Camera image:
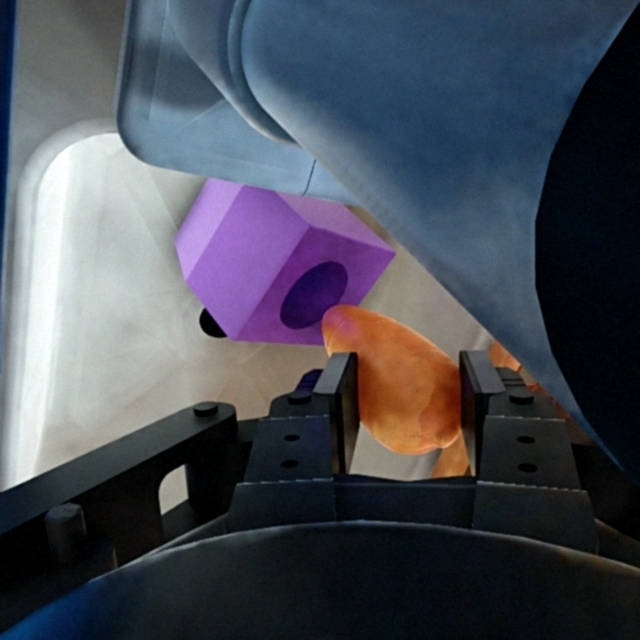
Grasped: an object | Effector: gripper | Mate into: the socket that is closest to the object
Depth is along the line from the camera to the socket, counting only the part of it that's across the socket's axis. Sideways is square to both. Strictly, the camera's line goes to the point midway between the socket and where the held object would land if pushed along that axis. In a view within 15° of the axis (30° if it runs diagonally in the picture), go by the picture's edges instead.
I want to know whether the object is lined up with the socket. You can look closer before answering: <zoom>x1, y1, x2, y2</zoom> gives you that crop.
<zoom>170, 210, 480, 520</zoom>
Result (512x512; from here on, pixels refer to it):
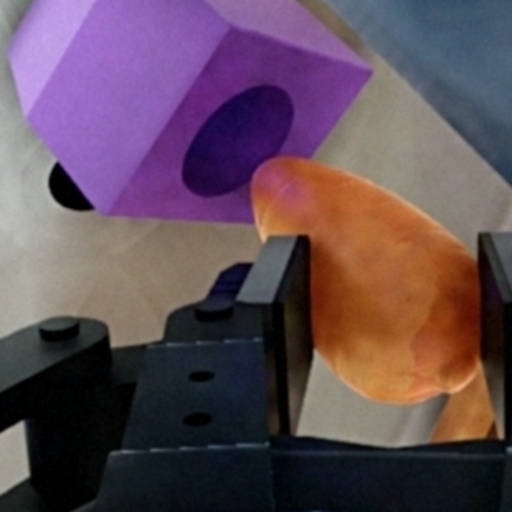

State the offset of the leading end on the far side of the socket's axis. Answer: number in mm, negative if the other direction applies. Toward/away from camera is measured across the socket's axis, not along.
+11

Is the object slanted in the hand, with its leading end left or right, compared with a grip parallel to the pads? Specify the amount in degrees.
Left, 37 deg

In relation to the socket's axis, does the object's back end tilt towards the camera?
Yes

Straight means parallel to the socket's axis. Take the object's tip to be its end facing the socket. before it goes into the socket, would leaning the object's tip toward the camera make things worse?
no

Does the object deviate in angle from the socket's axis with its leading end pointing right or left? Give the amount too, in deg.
0 deg
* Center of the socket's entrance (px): [240, 142]
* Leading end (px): [267, 167]
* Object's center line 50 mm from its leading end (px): [429, 340]
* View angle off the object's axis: 52 deg
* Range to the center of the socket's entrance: 18.3 cm
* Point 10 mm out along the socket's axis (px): [272, 176]
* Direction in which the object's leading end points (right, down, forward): [-0.53, -0.59, 0.61]
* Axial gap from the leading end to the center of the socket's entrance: 2 mm
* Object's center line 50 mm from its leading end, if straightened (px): [440, 350]
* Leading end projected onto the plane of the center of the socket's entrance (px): [262, 162]
